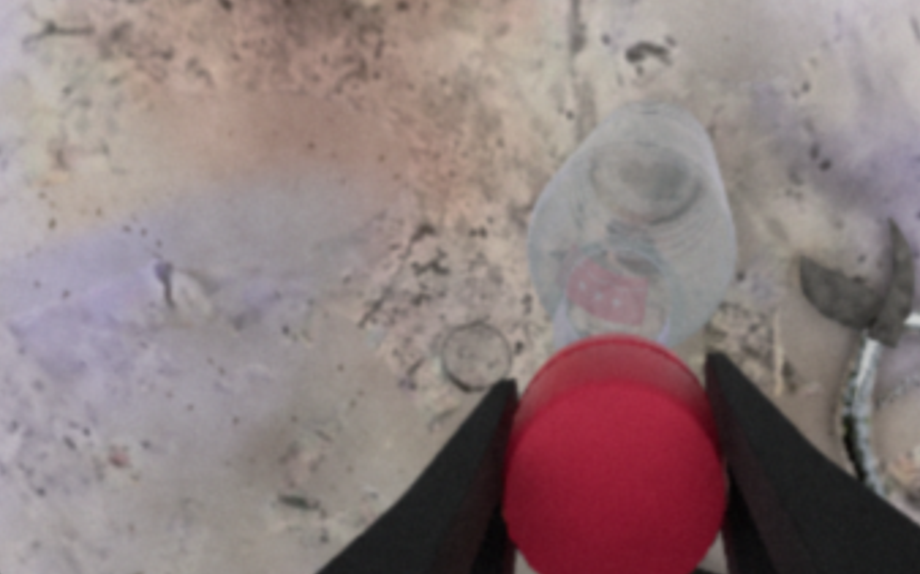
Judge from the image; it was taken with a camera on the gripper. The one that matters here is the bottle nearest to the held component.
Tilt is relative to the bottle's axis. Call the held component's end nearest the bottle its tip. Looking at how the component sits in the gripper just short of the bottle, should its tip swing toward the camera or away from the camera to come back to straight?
Its tip should swing 7° toward the camera.
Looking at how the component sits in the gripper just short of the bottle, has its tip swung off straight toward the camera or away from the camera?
Its tip has swung 7° away from the camera.
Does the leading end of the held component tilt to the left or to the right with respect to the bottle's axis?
Left
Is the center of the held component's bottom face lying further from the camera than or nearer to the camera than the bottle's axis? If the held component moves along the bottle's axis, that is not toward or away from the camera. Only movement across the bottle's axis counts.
Nearer
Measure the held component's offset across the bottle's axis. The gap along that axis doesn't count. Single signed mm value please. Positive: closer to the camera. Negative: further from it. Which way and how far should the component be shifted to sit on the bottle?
-1.3
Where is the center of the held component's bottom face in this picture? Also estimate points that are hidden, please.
(614, 429)
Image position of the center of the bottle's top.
(609, 334)
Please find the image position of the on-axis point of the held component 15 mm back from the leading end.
(614, 484)
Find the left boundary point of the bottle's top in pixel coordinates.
(552, 322)
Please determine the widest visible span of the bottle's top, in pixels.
118 px
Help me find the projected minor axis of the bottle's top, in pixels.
109 px
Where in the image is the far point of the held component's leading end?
(596, 525)
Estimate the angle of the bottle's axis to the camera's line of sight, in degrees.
27 deg
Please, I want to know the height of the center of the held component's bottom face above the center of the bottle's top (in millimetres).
33.9 mm
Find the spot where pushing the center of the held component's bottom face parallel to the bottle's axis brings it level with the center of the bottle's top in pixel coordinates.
(630, 333)
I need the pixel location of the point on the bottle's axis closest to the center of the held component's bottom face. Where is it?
(587, 431)
